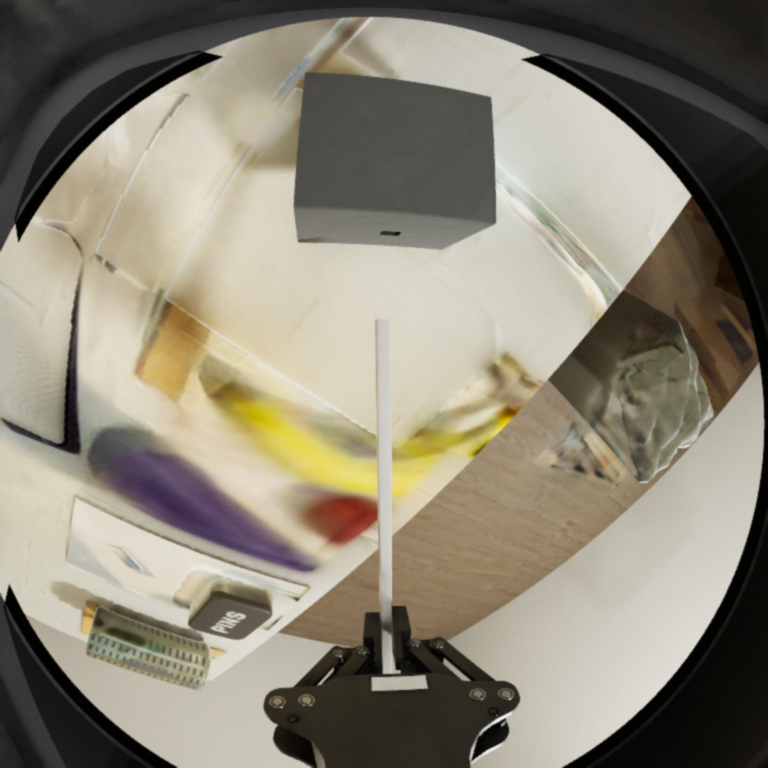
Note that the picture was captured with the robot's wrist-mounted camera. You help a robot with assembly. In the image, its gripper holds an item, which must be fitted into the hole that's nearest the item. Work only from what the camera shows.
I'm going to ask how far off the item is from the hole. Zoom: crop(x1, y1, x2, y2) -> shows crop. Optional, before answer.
crop(280, 180, 490, 390)
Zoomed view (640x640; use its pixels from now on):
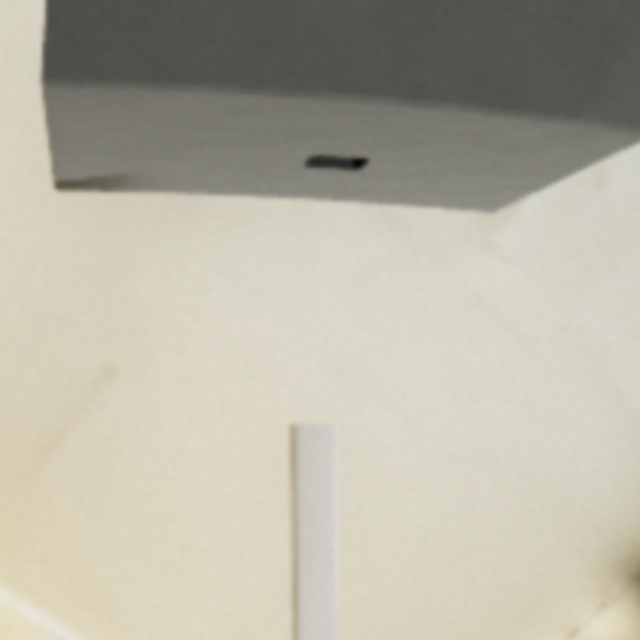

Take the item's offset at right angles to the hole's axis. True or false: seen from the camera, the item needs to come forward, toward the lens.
False

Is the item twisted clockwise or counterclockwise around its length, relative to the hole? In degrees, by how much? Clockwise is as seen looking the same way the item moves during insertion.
Unclear from this view: probably between 23 deg clockwise and 9 deg counterclockwise. I'd look again from closer, or from another side.

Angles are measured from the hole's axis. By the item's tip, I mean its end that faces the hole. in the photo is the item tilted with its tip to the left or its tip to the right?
left

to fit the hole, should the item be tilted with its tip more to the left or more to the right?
right

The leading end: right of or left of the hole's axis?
Left

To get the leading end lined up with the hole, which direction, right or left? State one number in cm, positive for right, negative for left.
0.2
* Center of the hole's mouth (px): (335, 162)
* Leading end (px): (312, 424)
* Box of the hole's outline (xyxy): [301, 155, 371, 170]
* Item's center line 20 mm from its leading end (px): (314, 586)
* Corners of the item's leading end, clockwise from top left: (288, 424), (292, 424), (337, 423), (331, 424)
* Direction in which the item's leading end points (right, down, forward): [-0.01, -0.99, -0.16]
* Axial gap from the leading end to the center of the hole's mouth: 3.4 cm
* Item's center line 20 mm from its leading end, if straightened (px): (308, 586)
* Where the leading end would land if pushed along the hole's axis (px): (319, 149)
